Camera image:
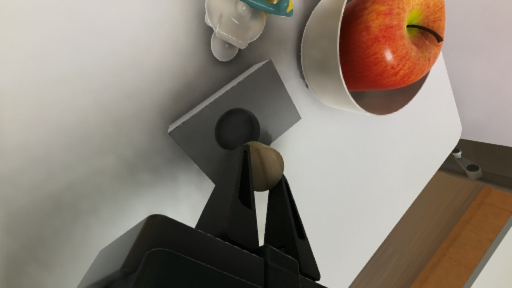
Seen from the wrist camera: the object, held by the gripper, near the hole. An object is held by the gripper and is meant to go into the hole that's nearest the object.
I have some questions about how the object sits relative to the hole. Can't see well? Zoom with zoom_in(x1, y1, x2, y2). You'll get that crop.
zoom_in(170, 70, 320, 220)
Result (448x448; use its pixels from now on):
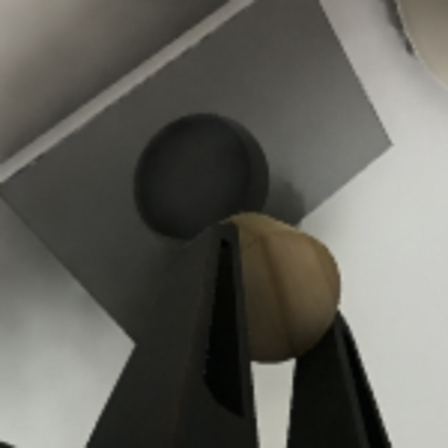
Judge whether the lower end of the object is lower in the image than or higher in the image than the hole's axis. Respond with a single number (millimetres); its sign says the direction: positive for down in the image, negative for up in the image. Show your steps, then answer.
Leading end at (245, 272), hole at (204, 185)
Gap along the axis ≈ 1.3 mm
Pushed straight in, it lands at (243, 270)
Its miss has a component of 89.3 px down in the image
Scale that way ≈ 3.82 px/mm
Offset = 89.3 / 3.82 = 23.4 mm
Answer: 23.4
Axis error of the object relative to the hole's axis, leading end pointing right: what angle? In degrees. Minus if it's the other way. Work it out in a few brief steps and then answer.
Leading end at (245, 272)
20 mm back along its center line: (279, 297)
If it were straight, that would be at (277, 300)
The difference has a component of 2.4 px right
At about 4.08 px/mm, that's 2.4 / 4.08 = 0.6 mm
Its back end leans asin(0.6 / 20) = 2° that way, so its leading end points left
Answer: -2
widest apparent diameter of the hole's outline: 141 px
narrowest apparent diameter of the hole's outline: 133 px
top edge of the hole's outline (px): (202, 113)
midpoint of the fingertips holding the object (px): (272, 271)
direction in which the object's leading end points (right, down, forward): [-0.40, -0.20, 0.89]
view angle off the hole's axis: 20 degrees
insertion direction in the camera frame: [-0.38, -0.24, 0.90]
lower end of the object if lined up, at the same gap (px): (206, 186)
